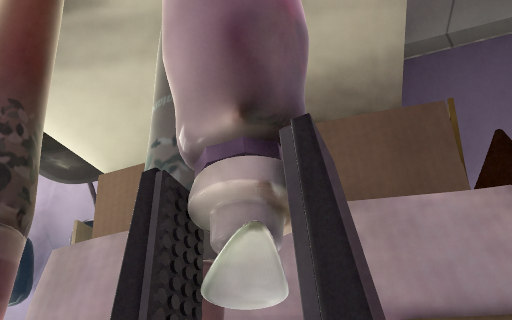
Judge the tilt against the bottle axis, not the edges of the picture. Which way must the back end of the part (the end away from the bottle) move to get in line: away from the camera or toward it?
Away from the camera

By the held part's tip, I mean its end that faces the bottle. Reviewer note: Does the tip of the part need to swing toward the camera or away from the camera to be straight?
The tip needs to swing 10° toward the camera.

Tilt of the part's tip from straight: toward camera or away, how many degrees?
Away, 10°

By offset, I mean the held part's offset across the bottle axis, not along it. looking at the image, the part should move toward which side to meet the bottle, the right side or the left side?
the left side

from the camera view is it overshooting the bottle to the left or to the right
to the right

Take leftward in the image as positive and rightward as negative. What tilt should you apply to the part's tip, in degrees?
5°

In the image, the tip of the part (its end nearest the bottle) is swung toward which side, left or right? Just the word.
right

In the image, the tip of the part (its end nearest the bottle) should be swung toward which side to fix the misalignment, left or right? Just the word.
left

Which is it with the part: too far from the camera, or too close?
Too close to the camera, 2 mm.
